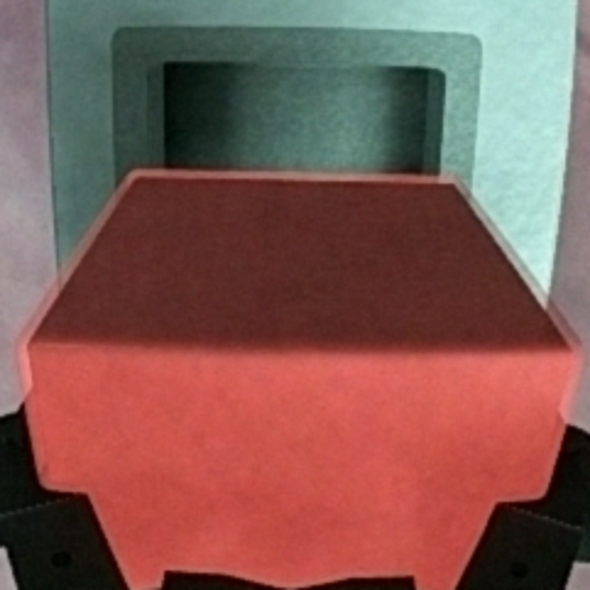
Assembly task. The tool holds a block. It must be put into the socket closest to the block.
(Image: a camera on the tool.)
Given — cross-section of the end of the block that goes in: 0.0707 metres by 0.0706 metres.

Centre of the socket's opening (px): (293, 209)
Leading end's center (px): (291, 321)
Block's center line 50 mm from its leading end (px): (289, 465)
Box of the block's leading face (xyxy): [127, 167, 462, 446]
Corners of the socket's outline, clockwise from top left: (146, 61), (446, 68), (424, 344), (153, 336)
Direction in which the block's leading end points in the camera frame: [0.07, -0.33, 0.94]
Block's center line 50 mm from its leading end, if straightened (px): (287, 448)
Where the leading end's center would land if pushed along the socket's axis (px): (292, 280)
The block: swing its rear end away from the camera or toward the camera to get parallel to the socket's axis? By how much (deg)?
Toward, 4°
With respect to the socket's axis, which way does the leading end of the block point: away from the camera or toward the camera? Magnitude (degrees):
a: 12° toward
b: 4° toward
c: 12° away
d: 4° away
b
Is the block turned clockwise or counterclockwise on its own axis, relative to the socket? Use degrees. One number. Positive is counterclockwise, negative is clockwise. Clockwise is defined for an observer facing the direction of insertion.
0
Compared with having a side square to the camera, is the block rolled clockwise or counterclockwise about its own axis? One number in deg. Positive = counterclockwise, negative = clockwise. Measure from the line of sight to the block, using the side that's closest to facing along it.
-1
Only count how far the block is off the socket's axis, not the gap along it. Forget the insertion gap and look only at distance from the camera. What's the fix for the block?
Move it toward the camera.
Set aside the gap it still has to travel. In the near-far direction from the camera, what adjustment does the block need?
Move it nearer the camera.
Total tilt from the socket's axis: 4°
